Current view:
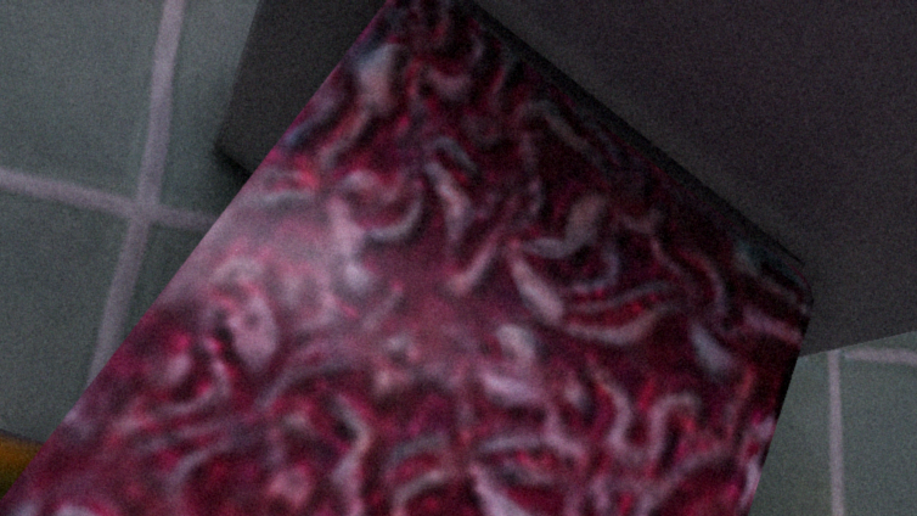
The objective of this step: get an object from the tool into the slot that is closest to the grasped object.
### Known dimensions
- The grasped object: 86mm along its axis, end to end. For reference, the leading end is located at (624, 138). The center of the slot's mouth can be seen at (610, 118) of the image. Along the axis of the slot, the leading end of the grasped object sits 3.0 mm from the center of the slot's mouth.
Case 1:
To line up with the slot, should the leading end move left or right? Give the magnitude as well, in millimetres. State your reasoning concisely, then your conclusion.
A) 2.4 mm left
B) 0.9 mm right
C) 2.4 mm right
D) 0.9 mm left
Leading end at (624, 138), slot at (610, 118)
Gap along the axis ≈ 3.0 mm
Pushed straight in, it lands at (634, 118)
Its miss has a component of 21.9 px right
Scale that way ≈ 9.15 px/mm
Offset = 21.9 / 9.15 = 2.4 mm
Final answer: A
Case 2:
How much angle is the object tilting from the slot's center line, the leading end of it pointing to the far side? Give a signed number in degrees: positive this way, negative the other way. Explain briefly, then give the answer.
Leading end at (624, 138)
30 mm back along its center line: (507, 370)
If it were straight, that would be at (502, 370)
The difference has a component of 2.2 px to the near side
At about 3.99 px/mm, that's 2.2 / 3.99 = 0.6 mm
Its tail end leans asin(0.6 / 30) = 1° that way, so its leading end points to the far side
Final answer: 1
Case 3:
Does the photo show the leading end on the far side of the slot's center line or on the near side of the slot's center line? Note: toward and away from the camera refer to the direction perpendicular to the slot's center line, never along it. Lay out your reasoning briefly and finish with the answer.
Leading end at (624, 138), slot at (610, 118)
Gap along the axis ≈ 3.0 mm
Pushed straight in, it lands at (634, 118)
Its miss has a component of 10.3 px to the near side
Scale that way ≈ 6.02 px/mm
Offset = 10.3 / 6.02 = 1.7 mm
Final answer: near side
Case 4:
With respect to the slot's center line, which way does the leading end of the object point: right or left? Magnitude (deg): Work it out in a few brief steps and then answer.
Leading end at (624, 138)
30 mm back along its center line: (507, 370)
If it were straight, that would be at (502, 370)
The difference has a component of 3.6 px right
At about 11.05 px/mm, that's 3.6 / 11.05 = 0.3 mm
Its tail end leans asin(0.3 / 30) = 1° that way, so its leading end points left
Final answer: left, 1°
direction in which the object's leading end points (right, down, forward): [0.45, -0.77, 0.46]
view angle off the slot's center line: 50°
